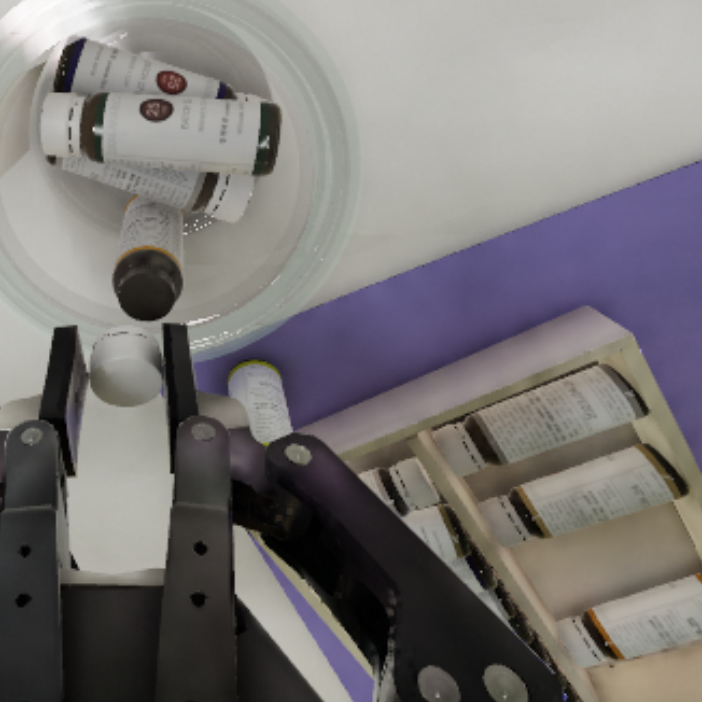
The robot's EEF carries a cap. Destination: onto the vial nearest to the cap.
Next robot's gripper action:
Tilt the cap's back end 5.4 degrees to the left and 8.7 degrees toward the viewer, pivoting on its leading end. Move the cap 4.3 mm to the right and 9.2 mm toward the viewer. Then guide it straight on.

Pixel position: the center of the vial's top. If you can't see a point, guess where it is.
(146, 297)

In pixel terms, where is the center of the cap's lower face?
(126, 350)

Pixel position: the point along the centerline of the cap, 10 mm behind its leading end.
(126, 374)

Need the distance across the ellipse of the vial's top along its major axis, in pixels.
57

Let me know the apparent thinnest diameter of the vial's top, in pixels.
48

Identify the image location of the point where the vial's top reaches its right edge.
(174, 301)

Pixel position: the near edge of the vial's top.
(149, 273)

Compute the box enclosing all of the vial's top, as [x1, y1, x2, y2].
[118, 273, 174, 321]

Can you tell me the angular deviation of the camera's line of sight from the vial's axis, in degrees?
30.8

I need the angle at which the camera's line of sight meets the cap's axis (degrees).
44.8

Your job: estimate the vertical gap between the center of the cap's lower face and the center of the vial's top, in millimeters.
16.9

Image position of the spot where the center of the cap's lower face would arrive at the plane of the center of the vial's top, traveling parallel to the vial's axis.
(130, 320)
